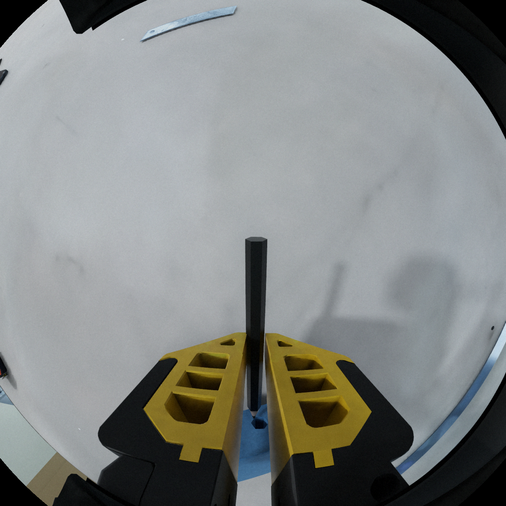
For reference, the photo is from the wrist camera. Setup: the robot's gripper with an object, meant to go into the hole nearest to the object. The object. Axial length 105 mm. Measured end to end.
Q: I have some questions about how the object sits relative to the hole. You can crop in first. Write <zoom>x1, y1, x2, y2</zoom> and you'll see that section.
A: <zoom>210, 370, 310, 470</zoom>
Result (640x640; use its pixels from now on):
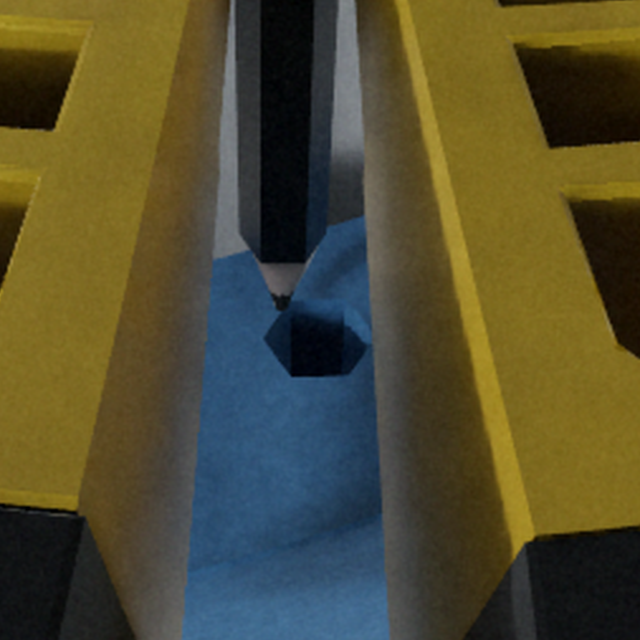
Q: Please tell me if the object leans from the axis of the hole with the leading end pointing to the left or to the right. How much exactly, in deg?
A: 1° left
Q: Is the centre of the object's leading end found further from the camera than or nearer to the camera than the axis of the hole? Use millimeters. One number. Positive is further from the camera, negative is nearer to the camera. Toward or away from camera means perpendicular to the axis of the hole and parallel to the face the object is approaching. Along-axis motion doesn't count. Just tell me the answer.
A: 2.2
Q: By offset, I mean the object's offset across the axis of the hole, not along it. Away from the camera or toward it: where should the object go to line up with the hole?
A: Toward it
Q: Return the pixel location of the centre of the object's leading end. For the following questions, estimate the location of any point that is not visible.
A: (281, 306)
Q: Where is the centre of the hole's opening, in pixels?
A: (319, 337)
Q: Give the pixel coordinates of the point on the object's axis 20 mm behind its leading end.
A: (283, 190)
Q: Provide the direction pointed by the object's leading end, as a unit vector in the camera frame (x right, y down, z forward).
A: [-0.01, 0.95, 0.30]
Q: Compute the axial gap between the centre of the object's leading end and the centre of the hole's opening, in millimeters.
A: 2.3
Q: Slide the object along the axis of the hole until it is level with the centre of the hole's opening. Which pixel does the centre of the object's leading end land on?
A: (281, 317)
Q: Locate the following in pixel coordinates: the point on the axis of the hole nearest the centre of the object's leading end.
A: (319, 326)
